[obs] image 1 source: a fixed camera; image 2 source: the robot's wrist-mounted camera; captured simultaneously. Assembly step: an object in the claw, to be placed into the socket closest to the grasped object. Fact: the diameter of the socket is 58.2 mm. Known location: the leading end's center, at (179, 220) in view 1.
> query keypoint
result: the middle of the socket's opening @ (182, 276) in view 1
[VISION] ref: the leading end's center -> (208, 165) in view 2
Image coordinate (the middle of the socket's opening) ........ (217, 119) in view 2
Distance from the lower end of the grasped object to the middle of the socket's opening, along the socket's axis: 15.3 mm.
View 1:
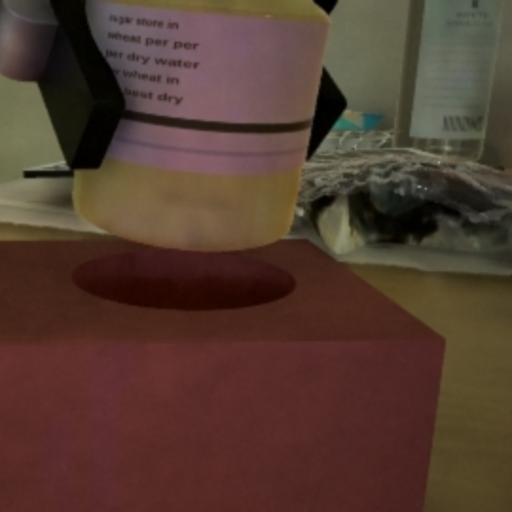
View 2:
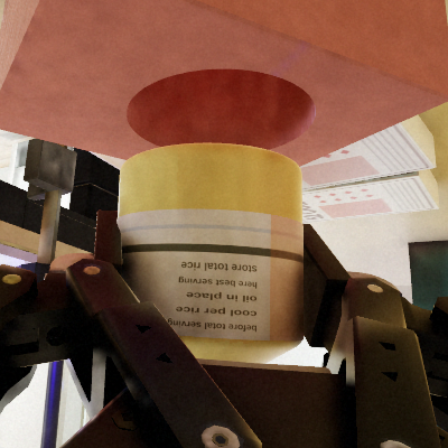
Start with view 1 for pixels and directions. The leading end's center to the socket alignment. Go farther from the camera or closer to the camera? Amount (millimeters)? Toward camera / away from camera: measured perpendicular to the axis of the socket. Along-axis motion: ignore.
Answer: farther, 2 mm
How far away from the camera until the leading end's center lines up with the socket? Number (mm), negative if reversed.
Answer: 2
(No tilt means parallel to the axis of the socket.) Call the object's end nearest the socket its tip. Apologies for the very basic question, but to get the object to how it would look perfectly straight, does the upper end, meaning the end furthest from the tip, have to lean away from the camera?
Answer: Yes
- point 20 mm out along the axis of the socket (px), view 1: (185, 200)
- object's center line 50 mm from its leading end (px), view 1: (205, 13)
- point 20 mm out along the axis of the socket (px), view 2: (215, 178)
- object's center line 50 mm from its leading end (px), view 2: (203, 329)
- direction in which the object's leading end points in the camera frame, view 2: [0.06, -0.99, 0.15]
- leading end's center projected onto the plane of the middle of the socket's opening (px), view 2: (209, 121)
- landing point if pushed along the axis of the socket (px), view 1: (177, 278)
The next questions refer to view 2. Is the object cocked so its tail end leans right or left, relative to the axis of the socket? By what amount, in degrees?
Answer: 0 degrees
